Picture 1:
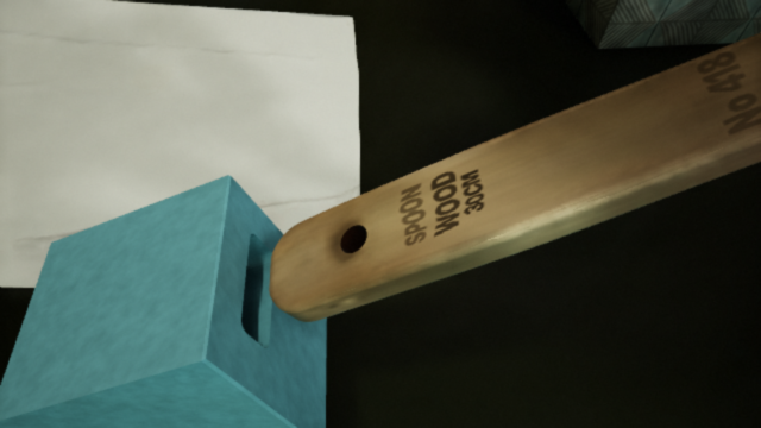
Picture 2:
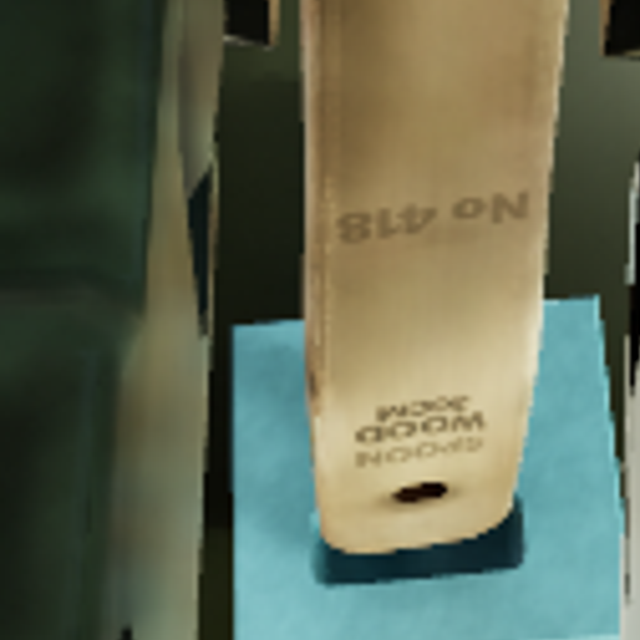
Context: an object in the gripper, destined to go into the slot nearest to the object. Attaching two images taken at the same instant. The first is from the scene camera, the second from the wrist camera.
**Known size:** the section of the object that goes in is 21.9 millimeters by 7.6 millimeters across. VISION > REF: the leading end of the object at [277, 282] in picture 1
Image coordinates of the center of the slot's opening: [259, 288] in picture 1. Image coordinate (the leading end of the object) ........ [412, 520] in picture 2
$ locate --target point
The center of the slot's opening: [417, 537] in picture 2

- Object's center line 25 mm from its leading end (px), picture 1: [379, 242]
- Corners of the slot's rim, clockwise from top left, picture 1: [250, 229], [275, 256], [268, 352], [240, 327]
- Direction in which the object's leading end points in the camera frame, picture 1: [-0.85, 0.35, 0.40]
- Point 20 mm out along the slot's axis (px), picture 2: [410, 460]
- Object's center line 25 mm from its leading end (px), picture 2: [415, 447]
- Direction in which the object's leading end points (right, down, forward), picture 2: [-0.11, 0.50, 0.86]
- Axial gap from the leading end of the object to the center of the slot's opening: 4.2 mm
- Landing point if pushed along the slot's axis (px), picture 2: [414, 535]
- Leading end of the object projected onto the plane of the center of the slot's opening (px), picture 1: [260, 287]
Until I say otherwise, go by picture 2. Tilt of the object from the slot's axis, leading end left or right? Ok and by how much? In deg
2° left
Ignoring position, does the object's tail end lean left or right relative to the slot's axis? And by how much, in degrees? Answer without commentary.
2° right
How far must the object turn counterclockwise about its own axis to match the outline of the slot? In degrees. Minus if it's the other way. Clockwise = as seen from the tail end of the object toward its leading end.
-4
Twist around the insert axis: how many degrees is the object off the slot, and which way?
4°, counterclockwise
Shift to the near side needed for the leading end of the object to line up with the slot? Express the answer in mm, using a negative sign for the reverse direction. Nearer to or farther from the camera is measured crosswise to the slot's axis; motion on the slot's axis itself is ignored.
0.3
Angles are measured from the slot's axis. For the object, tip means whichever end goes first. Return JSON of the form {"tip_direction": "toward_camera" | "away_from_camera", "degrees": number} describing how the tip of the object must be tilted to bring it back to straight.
{"tip_direction": "toward_camera", "degrees": 8}
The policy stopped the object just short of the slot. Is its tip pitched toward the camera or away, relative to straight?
Its tip is pitched away from the camera.
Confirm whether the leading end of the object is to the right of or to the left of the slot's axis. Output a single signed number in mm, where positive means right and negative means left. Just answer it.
-0.4
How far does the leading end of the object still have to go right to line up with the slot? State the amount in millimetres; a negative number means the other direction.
0.4
